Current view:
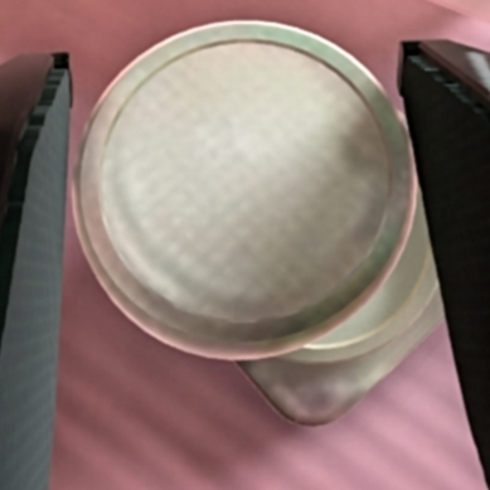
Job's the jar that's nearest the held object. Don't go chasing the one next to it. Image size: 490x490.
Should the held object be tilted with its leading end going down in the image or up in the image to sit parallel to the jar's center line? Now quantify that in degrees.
13° up
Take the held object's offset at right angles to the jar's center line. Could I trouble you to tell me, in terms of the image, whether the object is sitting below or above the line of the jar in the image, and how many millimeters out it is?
Above, 3.6 mm
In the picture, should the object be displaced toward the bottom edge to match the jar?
Yes
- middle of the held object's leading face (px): (242, 191)
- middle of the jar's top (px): (320, 231)
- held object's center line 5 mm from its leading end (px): (246, 176)
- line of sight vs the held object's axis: 15°
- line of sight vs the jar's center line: 4°
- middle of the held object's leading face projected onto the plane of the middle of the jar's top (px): (242, 194)
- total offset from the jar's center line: 0.88 cm
